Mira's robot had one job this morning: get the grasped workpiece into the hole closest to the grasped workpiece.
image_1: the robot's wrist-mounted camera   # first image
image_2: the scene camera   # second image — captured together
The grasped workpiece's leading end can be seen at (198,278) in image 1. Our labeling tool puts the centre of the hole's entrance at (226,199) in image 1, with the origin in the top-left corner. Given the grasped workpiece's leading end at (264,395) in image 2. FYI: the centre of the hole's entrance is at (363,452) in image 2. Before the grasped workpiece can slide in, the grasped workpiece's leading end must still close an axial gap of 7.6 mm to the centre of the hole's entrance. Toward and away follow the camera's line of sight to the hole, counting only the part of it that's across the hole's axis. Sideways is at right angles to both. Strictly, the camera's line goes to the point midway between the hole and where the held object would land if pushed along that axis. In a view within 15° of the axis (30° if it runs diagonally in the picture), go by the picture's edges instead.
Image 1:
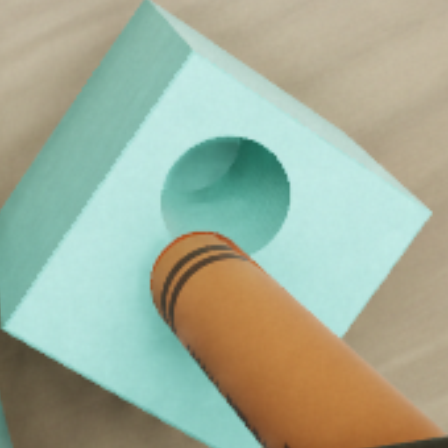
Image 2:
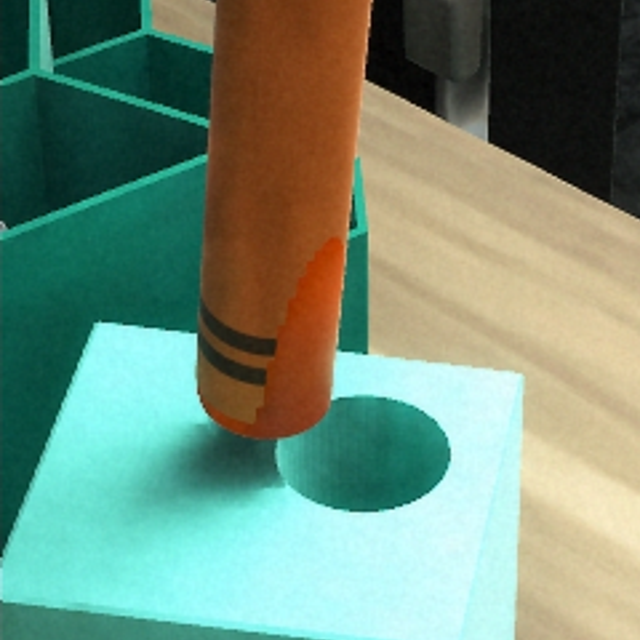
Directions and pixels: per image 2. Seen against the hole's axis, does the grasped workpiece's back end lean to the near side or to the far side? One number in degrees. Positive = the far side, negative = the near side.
-4

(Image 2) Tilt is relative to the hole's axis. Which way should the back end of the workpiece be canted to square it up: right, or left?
It should be canted left.

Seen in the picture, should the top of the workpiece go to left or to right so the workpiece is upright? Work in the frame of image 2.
left

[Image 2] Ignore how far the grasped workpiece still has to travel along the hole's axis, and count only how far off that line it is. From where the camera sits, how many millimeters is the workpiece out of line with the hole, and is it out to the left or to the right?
11 mm, to the left
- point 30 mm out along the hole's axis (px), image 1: (271,268)
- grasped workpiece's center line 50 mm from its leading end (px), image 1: (318,407)
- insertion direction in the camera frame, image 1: [-0.23, -0.28, 0.93]
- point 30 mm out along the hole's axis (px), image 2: (360,239)
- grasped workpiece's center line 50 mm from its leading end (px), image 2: (292,30)
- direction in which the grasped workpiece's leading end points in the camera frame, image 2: [-0.20, 0.68, 0.71]
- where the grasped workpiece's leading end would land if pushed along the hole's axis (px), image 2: (266,446)
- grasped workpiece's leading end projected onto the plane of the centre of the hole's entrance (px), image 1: (189,261)

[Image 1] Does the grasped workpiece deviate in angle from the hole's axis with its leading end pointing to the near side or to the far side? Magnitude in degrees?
0°
